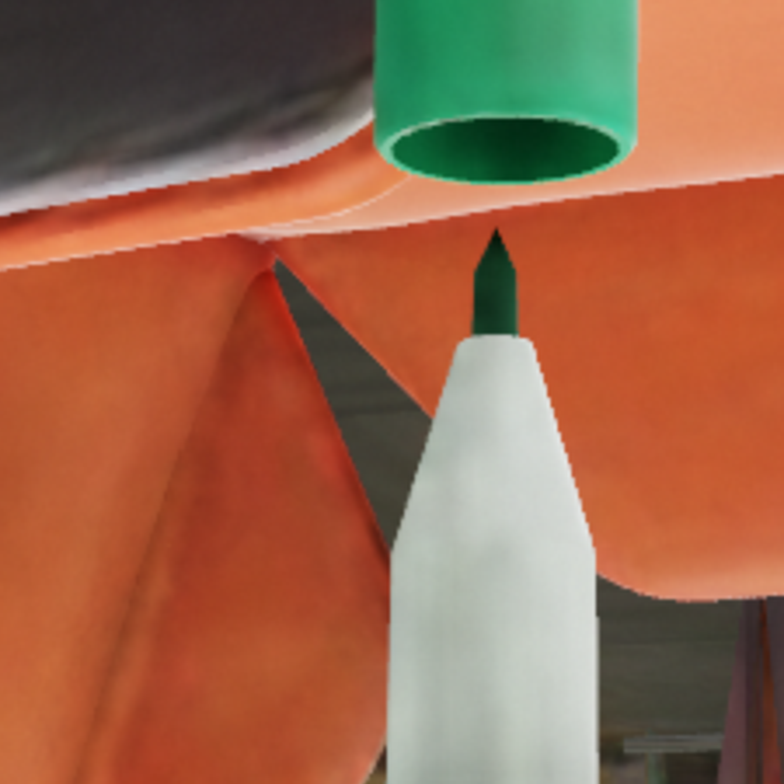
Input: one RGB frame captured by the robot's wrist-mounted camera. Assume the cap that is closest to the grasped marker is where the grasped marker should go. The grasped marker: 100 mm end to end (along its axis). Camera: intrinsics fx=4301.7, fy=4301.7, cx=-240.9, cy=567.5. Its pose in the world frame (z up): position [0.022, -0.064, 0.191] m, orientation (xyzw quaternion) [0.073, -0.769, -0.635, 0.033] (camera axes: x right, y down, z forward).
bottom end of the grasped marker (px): (495,226)
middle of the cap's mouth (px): (504,150)
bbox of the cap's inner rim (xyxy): [391, 116, 619, 182]
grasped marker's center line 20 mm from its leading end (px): (492,699)
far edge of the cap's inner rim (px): (504,182)
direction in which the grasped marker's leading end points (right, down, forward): [0.04, -0.98, 0.18]

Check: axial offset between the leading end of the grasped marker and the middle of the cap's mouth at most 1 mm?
no
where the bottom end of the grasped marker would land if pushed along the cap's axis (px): (496,163)
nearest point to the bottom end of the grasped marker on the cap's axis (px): (504,213)

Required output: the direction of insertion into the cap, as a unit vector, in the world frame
[0.00, 0.00, -1.00]

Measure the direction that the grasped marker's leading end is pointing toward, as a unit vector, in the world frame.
[0.00, -0.01, -1.00]

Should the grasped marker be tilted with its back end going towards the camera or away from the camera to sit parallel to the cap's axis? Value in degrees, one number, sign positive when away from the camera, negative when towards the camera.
-1

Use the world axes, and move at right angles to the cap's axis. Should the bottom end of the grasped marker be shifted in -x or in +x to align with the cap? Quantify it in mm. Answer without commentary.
+x, 0.2 mm

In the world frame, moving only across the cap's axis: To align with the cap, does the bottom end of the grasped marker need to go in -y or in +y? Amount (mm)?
-y, 1.9 mm

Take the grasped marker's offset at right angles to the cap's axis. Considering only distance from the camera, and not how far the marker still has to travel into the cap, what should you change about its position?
Move it closer to the camera

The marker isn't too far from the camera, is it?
Yes, it is.

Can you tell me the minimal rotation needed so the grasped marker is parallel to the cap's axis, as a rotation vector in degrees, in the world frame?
[1, 0, 0]
